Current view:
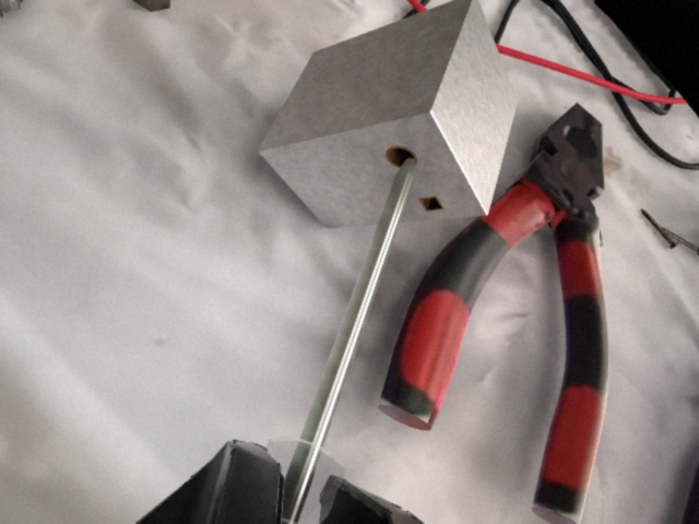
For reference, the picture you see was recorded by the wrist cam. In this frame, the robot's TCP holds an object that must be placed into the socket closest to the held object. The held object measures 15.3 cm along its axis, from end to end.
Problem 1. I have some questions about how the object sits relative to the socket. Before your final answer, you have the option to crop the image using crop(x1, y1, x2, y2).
crop(350, 130, 460, 240)
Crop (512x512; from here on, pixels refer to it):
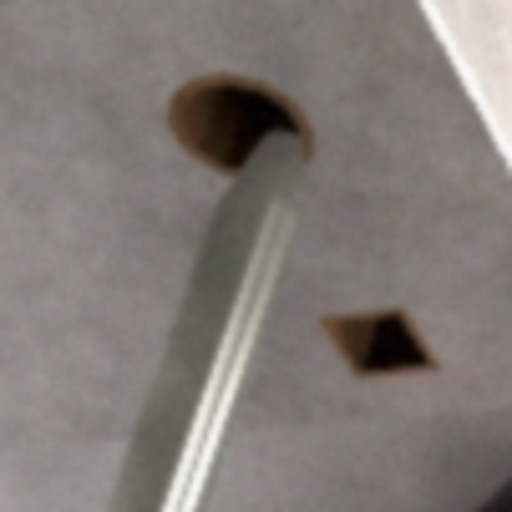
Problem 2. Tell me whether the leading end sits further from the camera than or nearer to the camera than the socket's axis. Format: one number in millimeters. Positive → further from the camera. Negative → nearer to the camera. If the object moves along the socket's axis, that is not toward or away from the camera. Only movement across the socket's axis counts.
-2.8
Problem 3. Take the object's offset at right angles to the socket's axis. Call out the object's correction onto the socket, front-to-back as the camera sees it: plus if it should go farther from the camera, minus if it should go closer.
+2.8 mm
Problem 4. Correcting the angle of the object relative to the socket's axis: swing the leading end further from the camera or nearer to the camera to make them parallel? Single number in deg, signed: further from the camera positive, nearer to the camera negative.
-0.2
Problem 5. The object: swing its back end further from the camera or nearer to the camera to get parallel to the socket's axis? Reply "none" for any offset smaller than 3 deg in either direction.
none
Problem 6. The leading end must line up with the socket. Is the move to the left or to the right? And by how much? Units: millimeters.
2.6 mm left
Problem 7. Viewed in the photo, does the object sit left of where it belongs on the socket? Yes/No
No
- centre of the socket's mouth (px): [240, 128]
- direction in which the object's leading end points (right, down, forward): [0.31, -0.83, 0.46]
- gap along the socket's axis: 2.4 mm
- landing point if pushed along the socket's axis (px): [295, 114]
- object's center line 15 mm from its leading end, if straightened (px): [206, 349]
